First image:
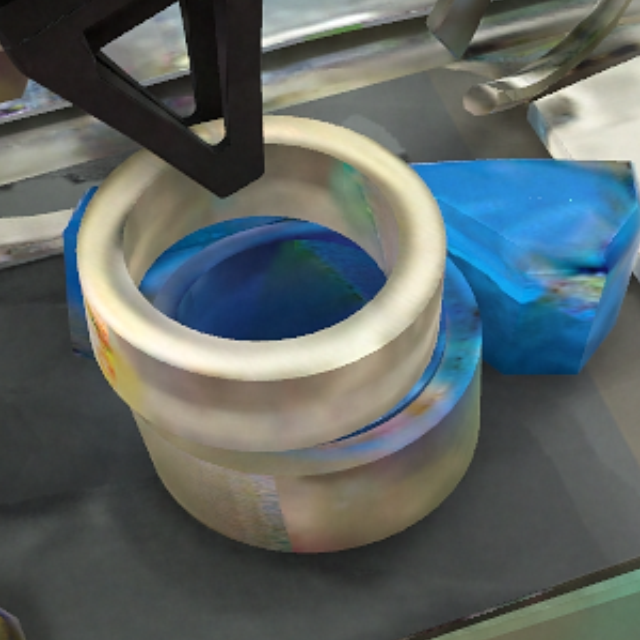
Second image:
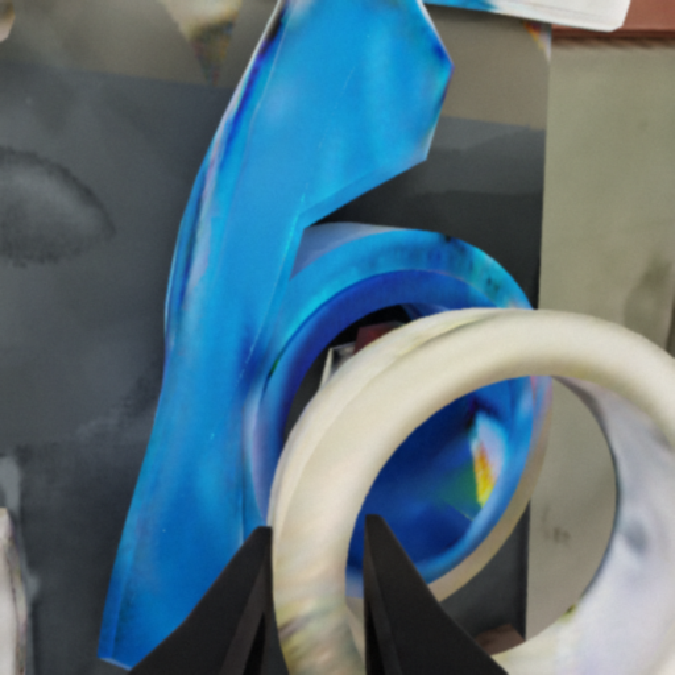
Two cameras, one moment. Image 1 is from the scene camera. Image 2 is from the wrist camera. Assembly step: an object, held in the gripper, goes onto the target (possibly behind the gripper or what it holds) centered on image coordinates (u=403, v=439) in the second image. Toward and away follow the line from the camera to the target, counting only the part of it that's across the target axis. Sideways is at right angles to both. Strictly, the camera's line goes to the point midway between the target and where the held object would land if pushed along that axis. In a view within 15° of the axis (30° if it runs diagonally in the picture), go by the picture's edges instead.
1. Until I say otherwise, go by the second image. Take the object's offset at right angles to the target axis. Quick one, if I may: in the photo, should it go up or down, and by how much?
Up, 3.7 mm
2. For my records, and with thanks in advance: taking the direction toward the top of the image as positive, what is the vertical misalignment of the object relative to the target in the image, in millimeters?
-3.7 mm
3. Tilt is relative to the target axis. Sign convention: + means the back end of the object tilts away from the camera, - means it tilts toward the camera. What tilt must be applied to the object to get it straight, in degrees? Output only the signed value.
+6
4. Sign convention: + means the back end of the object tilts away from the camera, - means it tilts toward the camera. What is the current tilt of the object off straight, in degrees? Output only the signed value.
-6
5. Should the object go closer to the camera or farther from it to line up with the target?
Closer
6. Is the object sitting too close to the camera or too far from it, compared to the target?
Too far
